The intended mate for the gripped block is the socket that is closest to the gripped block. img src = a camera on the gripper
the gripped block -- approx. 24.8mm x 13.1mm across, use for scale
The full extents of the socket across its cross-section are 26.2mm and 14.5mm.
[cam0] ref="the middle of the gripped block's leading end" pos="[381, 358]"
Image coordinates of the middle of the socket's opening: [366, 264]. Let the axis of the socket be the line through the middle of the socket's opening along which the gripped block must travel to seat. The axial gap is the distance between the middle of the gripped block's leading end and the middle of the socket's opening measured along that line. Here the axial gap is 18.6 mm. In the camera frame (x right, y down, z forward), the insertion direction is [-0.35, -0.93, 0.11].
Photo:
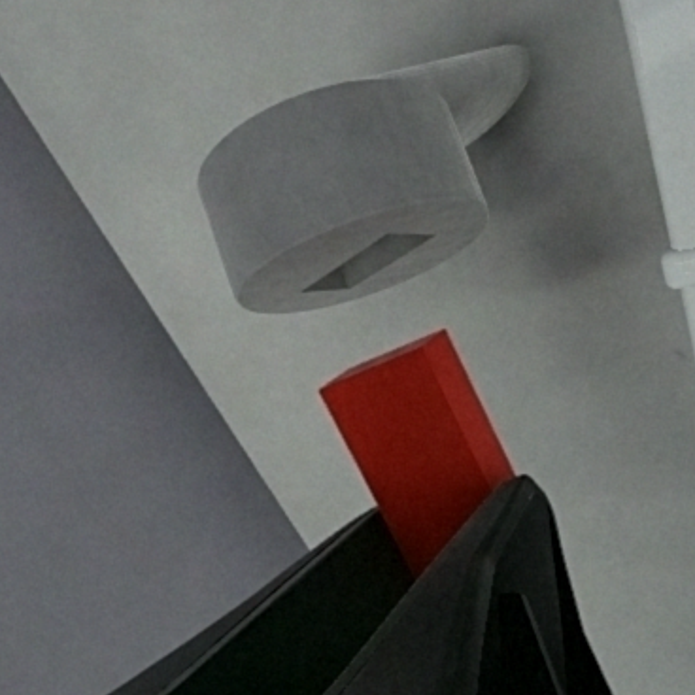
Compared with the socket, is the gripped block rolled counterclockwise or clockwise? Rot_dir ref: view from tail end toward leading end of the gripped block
Clockwise

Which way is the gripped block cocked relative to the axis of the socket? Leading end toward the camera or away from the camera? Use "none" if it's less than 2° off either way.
Toward

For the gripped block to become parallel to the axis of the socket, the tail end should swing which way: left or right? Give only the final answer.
Left

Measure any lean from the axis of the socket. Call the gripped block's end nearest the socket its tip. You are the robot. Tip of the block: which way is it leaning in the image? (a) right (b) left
b

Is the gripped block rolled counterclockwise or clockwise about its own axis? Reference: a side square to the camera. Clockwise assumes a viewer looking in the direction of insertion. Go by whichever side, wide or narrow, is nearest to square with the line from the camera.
Counterclockwise

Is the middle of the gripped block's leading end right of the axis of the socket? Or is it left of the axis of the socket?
Left
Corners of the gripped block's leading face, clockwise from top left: [316, 390], [348, 368], [446, 327], [421, 346]
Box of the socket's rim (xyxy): [299, 233, 436, 292]
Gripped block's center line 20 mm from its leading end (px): [426, 448]
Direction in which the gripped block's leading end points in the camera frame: [-0.43, -0.89, -0.14]
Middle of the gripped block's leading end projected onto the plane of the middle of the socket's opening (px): [349, 270]
